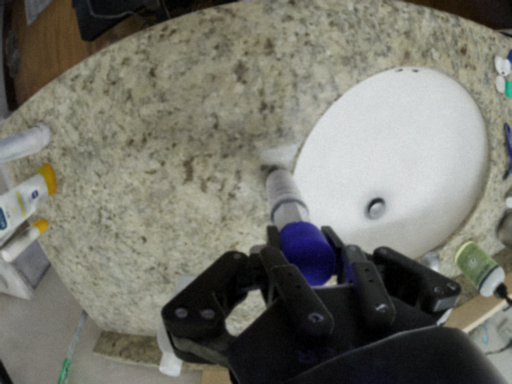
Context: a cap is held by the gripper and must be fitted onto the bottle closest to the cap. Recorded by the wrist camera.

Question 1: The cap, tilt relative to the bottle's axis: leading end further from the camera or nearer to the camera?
further
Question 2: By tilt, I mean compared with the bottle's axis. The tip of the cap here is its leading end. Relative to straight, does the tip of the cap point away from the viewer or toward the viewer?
away
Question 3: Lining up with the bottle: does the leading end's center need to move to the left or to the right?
left
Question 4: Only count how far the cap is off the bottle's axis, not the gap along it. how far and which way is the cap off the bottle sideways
1.2 mm right
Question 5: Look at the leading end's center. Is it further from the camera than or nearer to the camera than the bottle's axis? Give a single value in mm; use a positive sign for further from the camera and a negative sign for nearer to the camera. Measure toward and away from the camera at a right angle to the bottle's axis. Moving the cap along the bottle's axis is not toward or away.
-2.1
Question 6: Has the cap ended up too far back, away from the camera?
No
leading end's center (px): (299, 245)
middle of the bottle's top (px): (296, 237)
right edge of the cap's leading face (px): (323, 237)
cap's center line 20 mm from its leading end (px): (305, 258)
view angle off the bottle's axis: 36°
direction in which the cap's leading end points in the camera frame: [0.01, -0.22, 0.98]
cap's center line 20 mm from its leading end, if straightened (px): (305, 263)
